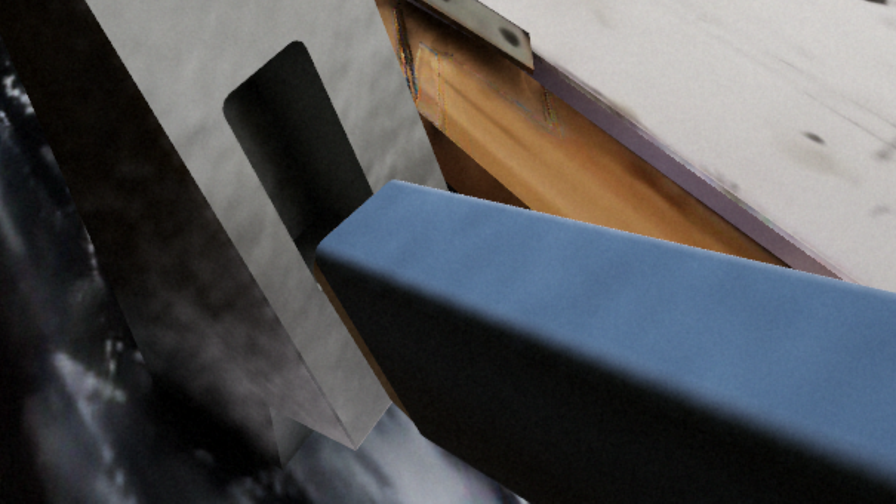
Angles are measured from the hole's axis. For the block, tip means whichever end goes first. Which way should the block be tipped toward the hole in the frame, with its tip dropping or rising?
dropping
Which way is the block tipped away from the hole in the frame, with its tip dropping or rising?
rising
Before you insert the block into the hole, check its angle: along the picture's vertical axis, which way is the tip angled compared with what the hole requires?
Up
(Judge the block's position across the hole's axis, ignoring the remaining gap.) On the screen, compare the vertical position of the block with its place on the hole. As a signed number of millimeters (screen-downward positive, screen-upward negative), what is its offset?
+17 mm
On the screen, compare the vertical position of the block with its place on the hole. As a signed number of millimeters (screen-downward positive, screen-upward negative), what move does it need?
-17 mm
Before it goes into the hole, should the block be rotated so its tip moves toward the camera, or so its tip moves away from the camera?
It should be rotated so its tip moves toward the camera.
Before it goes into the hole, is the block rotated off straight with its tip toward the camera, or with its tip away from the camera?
It's rotated with its tip away from the camera.
